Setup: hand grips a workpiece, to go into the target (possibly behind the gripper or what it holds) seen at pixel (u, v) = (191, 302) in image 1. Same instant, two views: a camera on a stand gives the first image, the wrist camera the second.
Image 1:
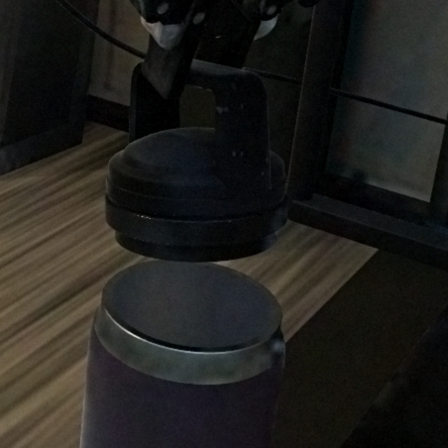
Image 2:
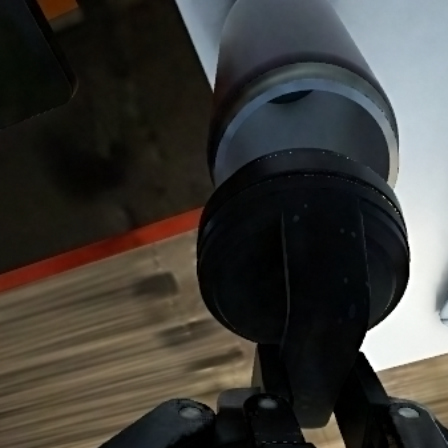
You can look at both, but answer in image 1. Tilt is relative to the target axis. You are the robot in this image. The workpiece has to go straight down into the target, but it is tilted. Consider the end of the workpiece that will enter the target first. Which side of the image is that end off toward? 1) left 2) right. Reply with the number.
2
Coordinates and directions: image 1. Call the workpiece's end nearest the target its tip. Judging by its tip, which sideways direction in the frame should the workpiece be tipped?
Left
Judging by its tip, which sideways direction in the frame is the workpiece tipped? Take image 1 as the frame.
Right
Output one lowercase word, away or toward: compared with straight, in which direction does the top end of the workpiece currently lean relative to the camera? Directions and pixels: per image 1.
away
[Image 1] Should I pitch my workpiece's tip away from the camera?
Yes.
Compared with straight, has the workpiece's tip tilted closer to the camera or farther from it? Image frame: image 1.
Closer to the camera.
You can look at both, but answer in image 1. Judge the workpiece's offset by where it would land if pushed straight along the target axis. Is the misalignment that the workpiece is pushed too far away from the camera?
Yes
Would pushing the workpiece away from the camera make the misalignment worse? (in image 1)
Yes
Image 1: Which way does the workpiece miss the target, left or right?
left
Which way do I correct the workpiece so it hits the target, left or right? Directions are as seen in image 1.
right
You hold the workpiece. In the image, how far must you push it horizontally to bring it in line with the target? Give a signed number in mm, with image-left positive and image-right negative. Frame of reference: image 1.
-2 mm
